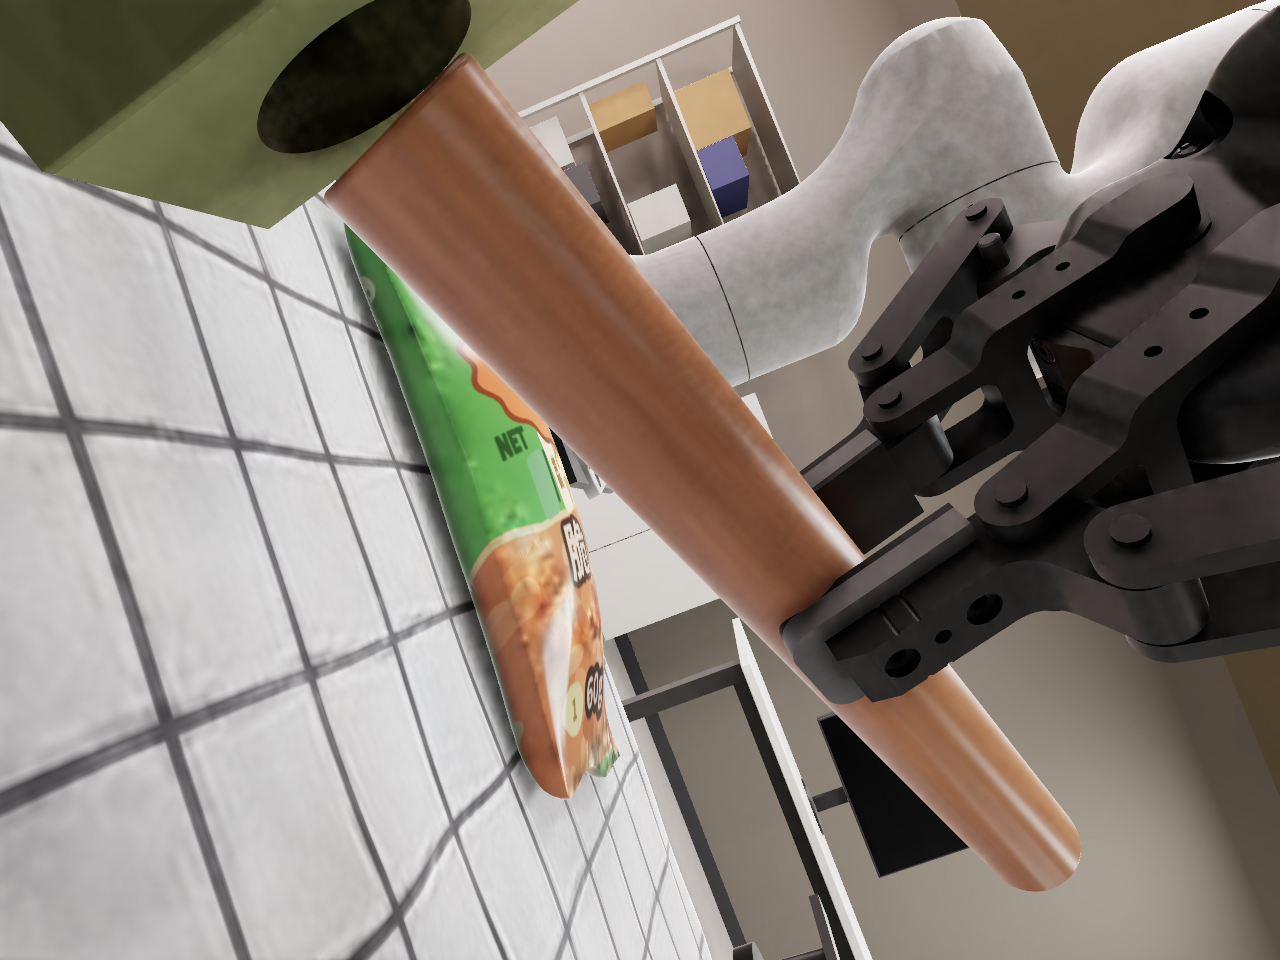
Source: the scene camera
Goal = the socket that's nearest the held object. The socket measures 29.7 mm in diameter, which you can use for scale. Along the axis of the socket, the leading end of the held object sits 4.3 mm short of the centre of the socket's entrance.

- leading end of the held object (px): x=390, y=120
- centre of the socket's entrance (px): x=369, y=76
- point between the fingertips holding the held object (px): x=806, y=597
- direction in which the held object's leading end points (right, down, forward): [-0.60, -0.63, -0.50]
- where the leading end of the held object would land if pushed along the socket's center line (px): x=368, y=89
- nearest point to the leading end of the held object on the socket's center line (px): x=391, y=108
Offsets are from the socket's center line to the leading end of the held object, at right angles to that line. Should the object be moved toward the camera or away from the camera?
toward the camera
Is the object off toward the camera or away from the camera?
away from the camera
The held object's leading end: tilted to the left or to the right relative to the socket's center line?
left
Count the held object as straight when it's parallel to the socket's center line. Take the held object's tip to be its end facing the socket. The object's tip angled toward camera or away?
toward
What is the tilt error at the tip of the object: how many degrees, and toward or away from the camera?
18.0° toward the camera
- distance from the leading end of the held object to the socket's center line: 3.2 mm
